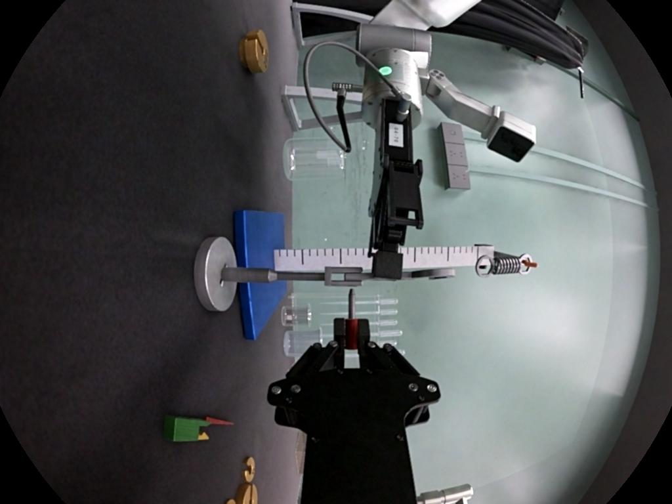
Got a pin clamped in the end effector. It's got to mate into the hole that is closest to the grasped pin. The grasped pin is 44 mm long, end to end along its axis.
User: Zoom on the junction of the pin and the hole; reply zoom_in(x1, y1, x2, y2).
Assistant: zoom_in(300, 250, 400, 350)
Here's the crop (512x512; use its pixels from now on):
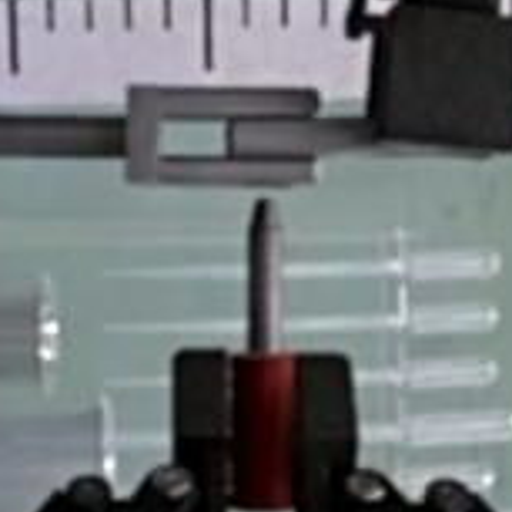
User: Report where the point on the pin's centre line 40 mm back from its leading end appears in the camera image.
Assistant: [262, 481]
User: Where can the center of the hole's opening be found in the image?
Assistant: [266, 185]
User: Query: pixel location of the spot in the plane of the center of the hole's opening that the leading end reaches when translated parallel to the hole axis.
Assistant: [264, 187]
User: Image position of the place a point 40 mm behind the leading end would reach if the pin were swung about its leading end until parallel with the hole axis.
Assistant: [262, 481]
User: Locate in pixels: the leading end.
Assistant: [264, 198]
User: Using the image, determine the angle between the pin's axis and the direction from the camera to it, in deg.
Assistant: 87°
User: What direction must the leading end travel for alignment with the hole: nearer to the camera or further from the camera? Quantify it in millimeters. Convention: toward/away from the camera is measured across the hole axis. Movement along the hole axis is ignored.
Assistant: Can't tell exactly from this view: somewhere between 10.0 mm nearer and 21.0 mm further. A closer look or another angle would help.
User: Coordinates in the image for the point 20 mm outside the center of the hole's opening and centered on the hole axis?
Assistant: [265, 332]
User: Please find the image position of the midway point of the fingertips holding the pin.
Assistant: [259, 392]
